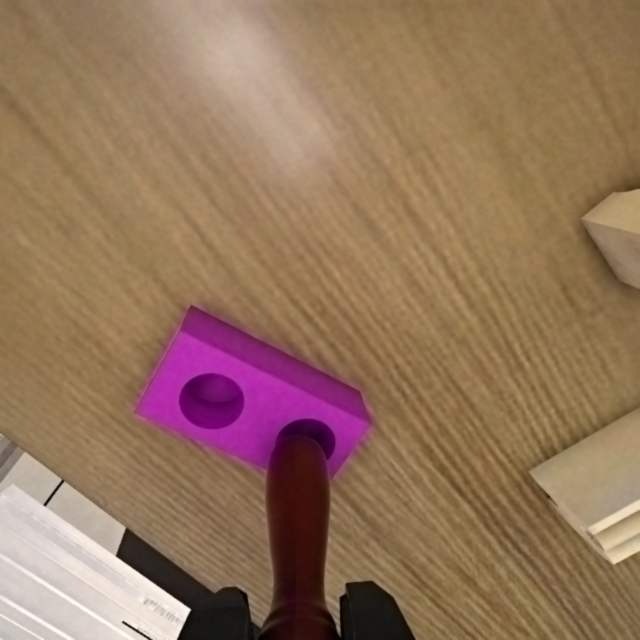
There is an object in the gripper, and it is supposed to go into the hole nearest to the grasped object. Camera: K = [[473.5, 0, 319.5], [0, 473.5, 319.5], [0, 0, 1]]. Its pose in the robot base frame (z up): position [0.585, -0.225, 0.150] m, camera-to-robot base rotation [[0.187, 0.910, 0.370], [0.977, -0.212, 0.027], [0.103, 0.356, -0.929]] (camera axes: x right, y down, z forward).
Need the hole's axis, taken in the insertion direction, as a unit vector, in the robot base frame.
[0.00, 0.00, -1.00]
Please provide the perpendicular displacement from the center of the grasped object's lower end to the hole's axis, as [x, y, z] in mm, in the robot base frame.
[-1.5, 3.1, 0.0]
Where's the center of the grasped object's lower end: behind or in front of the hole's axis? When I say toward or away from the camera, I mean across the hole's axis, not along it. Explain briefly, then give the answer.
Leading end at [297, 455], hole at [305, 444]
Gap along the axis ≈ 2.6 mm
Pushed straight in, it lands at [297, 450]
Its miss has a component of 4.7 px away from the viewer
Scale that way ≈ 2.59 px/mm
Offset = 4.7 / 2.59 = 1.8 mm
Final answer: Behind
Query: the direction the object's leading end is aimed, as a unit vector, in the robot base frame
[0.00, 0.06, -1.00]
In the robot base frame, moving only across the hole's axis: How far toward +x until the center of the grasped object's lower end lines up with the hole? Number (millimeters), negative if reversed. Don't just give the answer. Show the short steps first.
Move to the right ≈ 2.9 mm, along [0.11, 0.99, 0.00]
Move away from the viewer ≈ -1.8 mm, along [0.99, -0.11, 0.00]
x: 2.9 × 0.11 + -1.8 × 0.99 = -1.5 mm
Final answer: -1.5
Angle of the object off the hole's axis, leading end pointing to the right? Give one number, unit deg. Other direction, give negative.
+3
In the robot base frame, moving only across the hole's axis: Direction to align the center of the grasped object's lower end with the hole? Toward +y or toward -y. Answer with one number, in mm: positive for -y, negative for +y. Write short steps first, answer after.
Move to the right ≈ 2.9 mm, along [0.11, 0.99, 0.00]
Move away from the viewer ≈ -1.8 mm, along [0.99, -0.11, 0.00]
y: 2.9 × 0.99 + -1.8 × -0.11 = 3.1 mm
Final answer: -3.1
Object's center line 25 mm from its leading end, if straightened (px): [303, 513]
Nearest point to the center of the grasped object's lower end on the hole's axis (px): [306, 449]
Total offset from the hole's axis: 3.5 mm
